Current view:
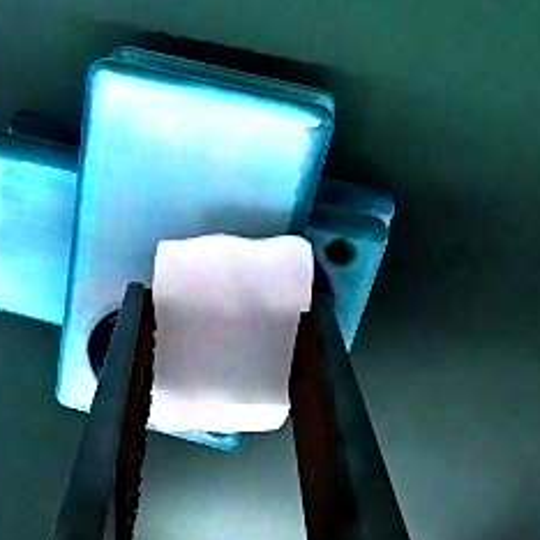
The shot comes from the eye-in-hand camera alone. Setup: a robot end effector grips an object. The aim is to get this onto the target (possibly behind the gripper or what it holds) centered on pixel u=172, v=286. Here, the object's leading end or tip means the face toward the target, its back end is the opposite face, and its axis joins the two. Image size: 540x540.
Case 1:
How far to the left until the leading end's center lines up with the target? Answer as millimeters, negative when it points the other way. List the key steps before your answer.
Leading end at (227, 335), target at (172, 286)
Gap along the axis ≈ 11.0 mm
Pushed straight on, it lands at (233, 305)
Its miss has a component of 63.8 px to the right
Scale that way ≈ 4.07 px/mm
Offset = 63.8 / 4.07 = 15.7 mm
So: 15.7

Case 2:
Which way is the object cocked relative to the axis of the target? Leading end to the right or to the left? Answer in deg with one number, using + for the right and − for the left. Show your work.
Leading end at (227, 335)
10 mm back along its center line: (227, 369)
If it were straight, that would be at (221, 365)
The difference has a component of 7.4 px to the right
At about 4.63 px/mm, that's 7.4 / 4.63 = 1.6 mm
Its back end leans asin(1.6 / 10) = 9° that way, so its leading end points to the left
So: -9

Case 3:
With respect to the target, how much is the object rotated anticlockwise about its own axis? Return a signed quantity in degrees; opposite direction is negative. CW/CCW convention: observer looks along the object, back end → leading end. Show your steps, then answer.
Across its leading end, its midline runs from (153, 330) to (301, 340)
Matched to the target, that would run from (153, 325) to (300, 345)
So it's rolled about 6° anticlockwise
So: 6

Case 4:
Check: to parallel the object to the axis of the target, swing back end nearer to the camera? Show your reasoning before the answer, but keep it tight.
Leading end at (227, 335)
10 mm back along its center line: (227, 369)
If it were straight, that would be at (221, 365)
The difference has a component of 1.7 px further from the camera
At about 3.48 px/mm, that's 1.7 / 3.48 = 0.5 mm
Its back end leans asin(0.5 / 10) = 3° that way, so its leading end points nearer to the camera
So: Yes
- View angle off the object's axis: 45 degrees
